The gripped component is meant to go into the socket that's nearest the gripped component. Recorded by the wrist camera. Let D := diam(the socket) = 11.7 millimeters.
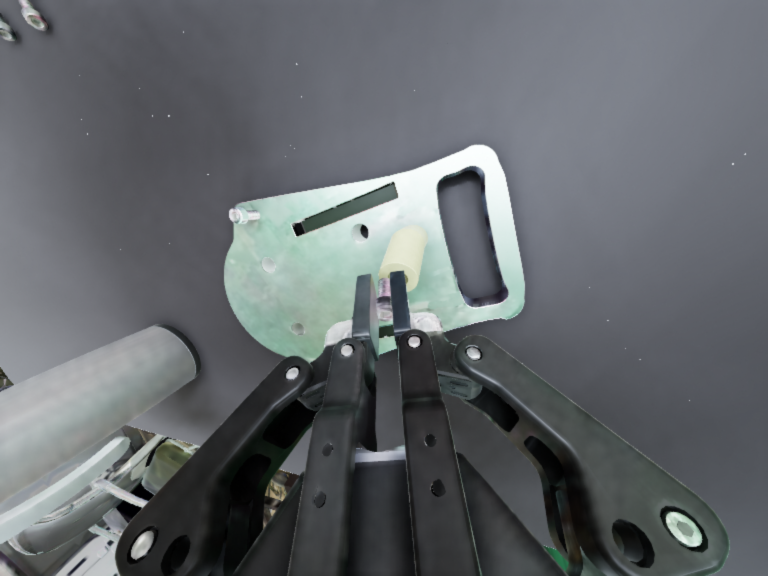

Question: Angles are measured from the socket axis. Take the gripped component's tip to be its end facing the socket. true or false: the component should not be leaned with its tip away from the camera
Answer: true

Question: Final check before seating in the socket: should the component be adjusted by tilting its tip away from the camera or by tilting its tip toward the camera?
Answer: It should be adjusted by tilting its tip 4° toward the camera.

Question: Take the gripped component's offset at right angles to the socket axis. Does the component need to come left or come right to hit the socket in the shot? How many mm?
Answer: Right, 6.4 mm

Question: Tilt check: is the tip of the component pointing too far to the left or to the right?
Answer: left

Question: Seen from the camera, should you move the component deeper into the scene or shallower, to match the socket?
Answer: Shallower
